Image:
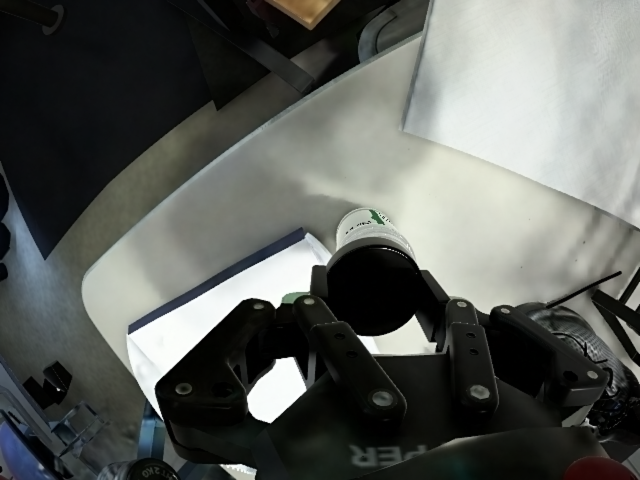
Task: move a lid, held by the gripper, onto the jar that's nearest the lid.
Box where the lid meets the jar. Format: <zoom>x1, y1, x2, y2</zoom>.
<zoom>280, 220, 430, 370</zoom>
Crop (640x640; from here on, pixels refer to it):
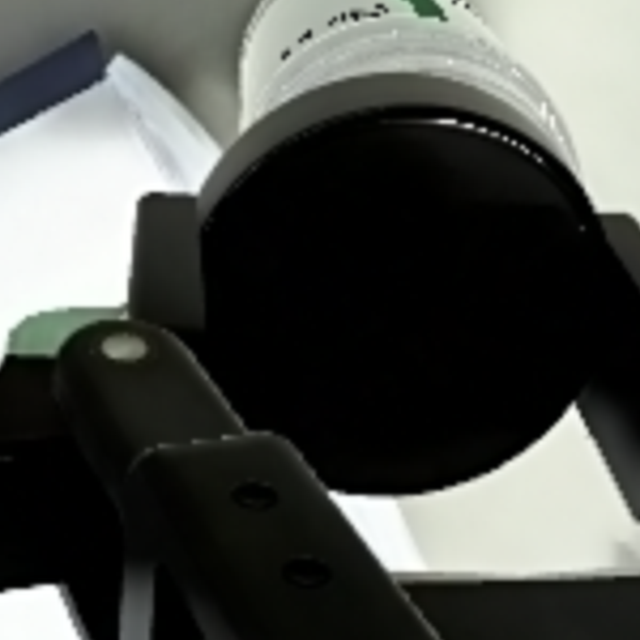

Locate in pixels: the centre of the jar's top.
[421, 236]

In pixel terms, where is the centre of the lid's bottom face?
[387, 269]

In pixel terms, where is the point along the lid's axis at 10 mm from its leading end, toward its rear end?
[398, 306]

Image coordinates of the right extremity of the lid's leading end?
[584, 208]

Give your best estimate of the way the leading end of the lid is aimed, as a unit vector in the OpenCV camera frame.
[0.02, -0.29, 0.96]

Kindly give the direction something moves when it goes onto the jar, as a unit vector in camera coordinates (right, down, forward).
[0.06, -0.22, 0.97]

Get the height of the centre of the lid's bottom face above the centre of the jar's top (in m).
0.0091 m

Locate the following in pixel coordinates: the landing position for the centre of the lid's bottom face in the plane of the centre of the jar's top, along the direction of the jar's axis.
[381, 244]

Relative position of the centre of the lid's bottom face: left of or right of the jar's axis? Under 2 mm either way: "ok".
Left

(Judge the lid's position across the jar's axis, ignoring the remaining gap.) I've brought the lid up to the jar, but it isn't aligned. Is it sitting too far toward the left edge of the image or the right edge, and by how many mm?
The left edge, 5.1 mm

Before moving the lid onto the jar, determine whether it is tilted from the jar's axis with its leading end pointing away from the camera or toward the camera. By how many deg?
Toward, 5°

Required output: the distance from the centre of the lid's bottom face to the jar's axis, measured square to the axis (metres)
0.0051 m

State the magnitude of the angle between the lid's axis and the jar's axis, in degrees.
5°
